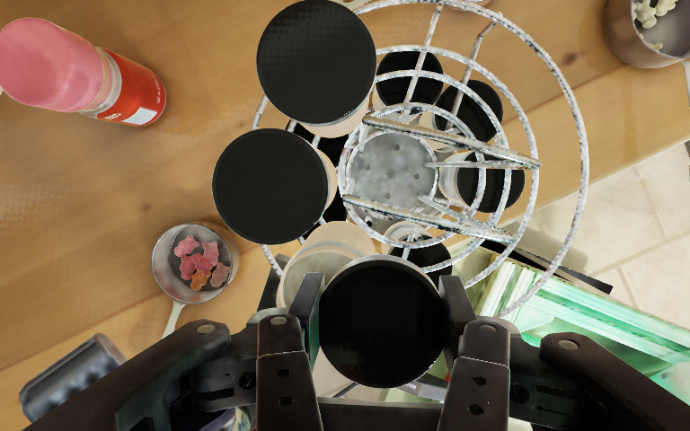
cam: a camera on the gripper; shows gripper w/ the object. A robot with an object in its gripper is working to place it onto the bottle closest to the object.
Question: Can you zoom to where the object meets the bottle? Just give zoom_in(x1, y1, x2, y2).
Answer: zoom_in(250, 120, 550, 420)
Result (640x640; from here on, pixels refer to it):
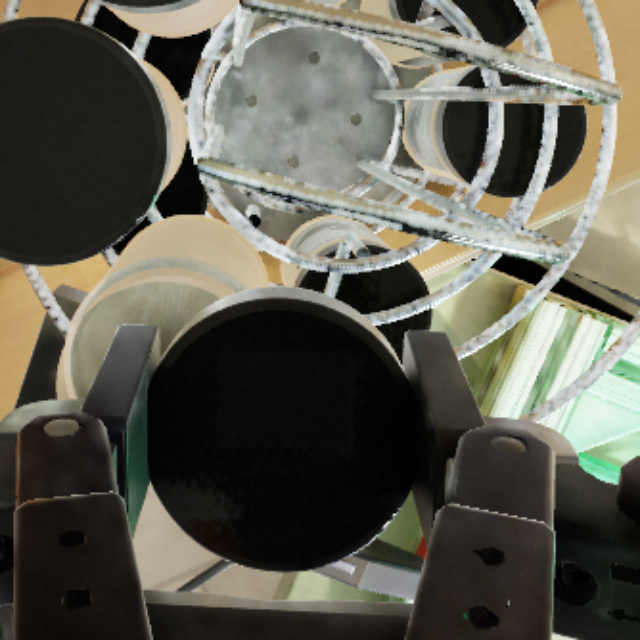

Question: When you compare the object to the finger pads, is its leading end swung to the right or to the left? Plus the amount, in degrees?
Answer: right, 1 degree

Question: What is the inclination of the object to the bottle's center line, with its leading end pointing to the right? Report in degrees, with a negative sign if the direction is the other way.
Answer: 4

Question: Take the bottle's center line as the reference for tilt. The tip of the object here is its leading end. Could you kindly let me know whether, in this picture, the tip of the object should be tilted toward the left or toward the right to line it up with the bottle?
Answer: The tip should be tilted toward the left.

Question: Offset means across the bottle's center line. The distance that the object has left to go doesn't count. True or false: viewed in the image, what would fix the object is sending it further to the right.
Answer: False

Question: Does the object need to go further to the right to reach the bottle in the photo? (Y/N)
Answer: N

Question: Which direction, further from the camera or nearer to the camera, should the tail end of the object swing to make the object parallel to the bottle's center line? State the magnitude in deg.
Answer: further, 2 degrees

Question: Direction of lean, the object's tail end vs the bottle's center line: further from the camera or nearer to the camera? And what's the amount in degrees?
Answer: nearer, 2 degrees

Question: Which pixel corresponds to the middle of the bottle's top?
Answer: (169, 368)

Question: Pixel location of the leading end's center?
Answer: (280, 415)

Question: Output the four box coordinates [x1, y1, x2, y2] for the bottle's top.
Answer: [76, 274, 265, 459]

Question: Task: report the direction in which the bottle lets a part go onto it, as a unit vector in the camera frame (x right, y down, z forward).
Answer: [0.03, -0.11, 0.99]

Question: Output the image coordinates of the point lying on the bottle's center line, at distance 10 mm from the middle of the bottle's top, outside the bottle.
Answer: (166, 383)

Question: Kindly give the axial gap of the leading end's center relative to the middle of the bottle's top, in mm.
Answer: 23.3 mm

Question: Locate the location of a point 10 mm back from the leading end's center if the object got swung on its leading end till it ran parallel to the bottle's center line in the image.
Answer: (283, 435)

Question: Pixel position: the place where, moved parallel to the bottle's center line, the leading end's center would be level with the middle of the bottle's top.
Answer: (274, 375)
